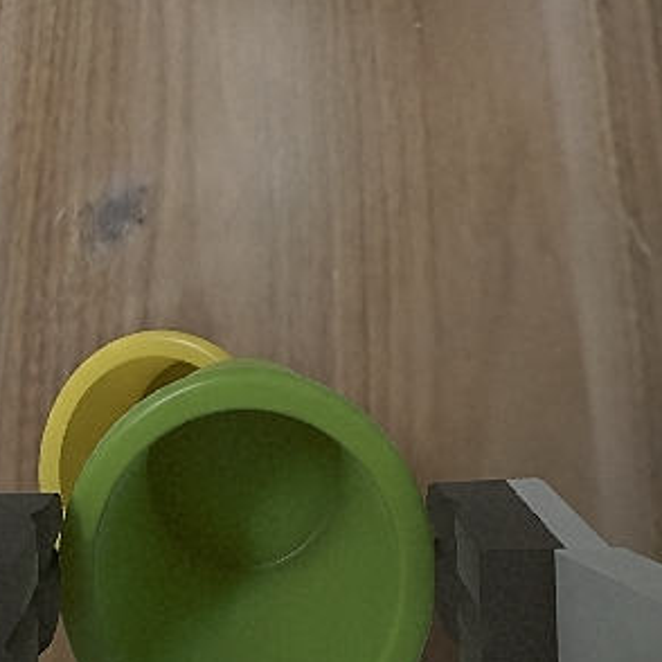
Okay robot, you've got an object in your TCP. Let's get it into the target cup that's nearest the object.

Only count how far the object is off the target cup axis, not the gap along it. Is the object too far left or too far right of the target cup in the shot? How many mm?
Right, 21.3 mm

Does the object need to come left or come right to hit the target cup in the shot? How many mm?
Left, 21.3 mm

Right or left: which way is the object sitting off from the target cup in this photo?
right

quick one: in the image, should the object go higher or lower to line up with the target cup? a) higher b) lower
b

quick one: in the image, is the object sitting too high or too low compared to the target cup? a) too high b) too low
a

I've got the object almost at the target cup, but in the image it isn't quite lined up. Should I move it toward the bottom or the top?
bottom

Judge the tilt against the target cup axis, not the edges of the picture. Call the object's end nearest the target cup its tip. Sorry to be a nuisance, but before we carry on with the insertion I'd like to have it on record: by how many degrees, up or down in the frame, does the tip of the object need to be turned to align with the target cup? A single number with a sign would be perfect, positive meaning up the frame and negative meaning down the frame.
-9°

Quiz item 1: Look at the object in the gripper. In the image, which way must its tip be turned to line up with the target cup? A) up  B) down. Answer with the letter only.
B

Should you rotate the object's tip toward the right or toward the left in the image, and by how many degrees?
Toward the right, 14°

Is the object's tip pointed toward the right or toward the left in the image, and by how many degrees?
Toward the left, 14°

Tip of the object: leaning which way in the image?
Left
